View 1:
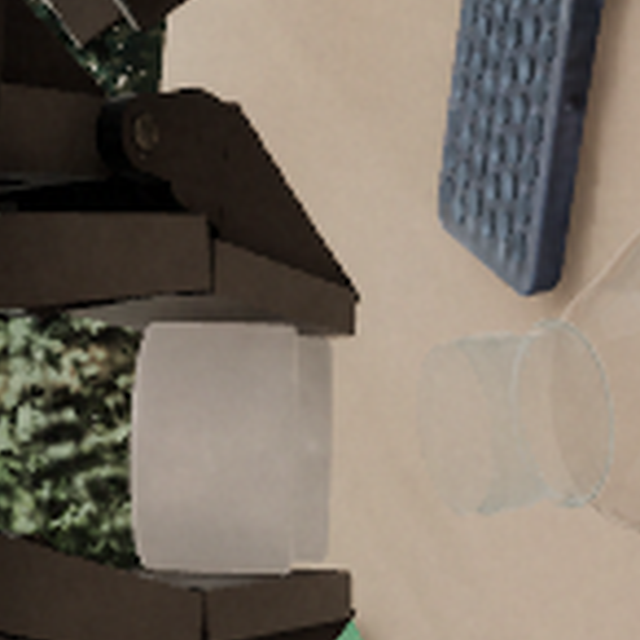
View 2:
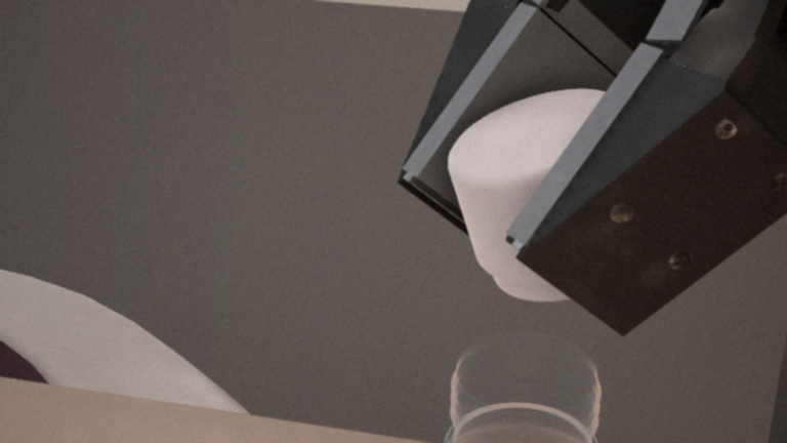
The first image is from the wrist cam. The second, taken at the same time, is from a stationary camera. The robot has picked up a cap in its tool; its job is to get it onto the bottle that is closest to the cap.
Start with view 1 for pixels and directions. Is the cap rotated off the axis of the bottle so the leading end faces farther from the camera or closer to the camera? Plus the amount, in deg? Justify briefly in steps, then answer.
If it were straight, the cap would be seen about 71° from end-on
It's seen about 87° from end-on
Its rear end leans 87 - 71 = 16° farther from the camera, so its leading end points closer to the camera
Answer: Closer, 16°
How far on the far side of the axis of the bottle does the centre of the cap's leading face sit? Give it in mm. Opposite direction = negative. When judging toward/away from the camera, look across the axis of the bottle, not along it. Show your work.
View 1: leading end at (326, 450), bottle at (464, 427)
View 2: leading end at (574, 254), bottle at (526, 380)
Let g be the gap along the axis, d the offset away from view 1's camera, and s the offset downward in view 1
s ≈ 0.3 mm
In view 1 it looks 18.7 mm out along the axis: 0.9 g + 0.43 d = 18.7
In view 2 it looks 6.9 mm across the axis (right is positive): -0.84 d + 0.54 s = 6.9
Solving: g = 24.6 mm, d = -8.0 mm
Answer: -8.0
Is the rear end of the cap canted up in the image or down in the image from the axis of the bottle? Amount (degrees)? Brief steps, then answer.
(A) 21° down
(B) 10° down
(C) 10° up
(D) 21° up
Leading end at (326, 450)
20 mm back along its center line: (176, 445)
If it were straight, that would be at (180, 472)
The difference has a component of 27.1 px up in the image
At about 7.98 px/mm, that's 27.1 / 7.98 = 3.4 mm
Its rear end leans asin(3.4 / 20) = 10° that way, so its leading end points down in the image
Answer: C
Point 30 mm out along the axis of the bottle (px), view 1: (270, 456)
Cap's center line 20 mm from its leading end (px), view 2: (543, 154)
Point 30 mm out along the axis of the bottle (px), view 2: (535, 236)
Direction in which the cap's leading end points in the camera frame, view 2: [0.31, 0.84, 0.44]
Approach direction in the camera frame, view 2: [-0.01, 0.87, 0.49]
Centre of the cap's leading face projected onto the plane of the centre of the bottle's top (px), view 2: (565, 370)
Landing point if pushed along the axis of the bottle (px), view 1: (489, 426)
